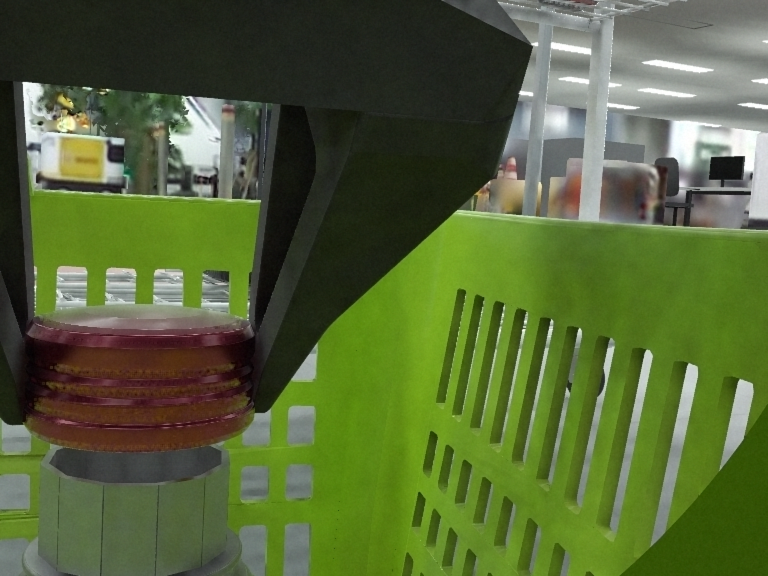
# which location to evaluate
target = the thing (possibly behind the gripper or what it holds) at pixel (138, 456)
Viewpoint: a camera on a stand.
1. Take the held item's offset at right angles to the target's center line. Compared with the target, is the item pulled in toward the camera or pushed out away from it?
Pulled in
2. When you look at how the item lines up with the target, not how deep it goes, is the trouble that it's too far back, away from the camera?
No
